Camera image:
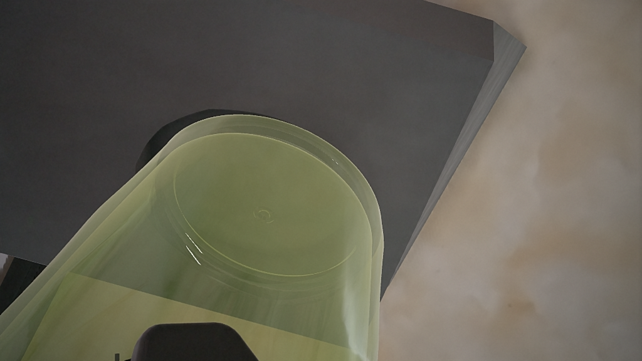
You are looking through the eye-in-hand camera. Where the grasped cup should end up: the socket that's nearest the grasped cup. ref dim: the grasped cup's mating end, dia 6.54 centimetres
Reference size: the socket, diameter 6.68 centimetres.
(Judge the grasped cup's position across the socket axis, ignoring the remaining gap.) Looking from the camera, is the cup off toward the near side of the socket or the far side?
Near side
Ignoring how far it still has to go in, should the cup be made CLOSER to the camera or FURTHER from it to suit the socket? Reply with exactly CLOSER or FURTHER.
FURTHER
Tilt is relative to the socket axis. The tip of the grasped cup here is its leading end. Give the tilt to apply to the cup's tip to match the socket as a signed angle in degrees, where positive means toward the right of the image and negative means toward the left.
-4°
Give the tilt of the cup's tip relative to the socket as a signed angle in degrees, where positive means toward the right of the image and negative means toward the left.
+4°
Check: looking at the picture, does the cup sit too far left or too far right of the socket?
Too far right
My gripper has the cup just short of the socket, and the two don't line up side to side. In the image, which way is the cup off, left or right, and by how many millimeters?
Right, 4.6 mm
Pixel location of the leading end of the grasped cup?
[268, 206]
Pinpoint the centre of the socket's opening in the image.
[250, 205]
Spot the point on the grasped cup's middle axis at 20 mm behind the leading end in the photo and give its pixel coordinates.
[244, 260]
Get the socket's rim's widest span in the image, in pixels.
241
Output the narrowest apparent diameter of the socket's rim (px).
163
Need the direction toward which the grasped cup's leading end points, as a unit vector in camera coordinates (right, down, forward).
[0.24, -0.64, 0.73]
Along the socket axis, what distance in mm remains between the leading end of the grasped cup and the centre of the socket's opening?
6.8 mm
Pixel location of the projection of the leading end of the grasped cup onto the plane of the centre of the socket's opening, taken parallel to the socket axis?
[273, 189]
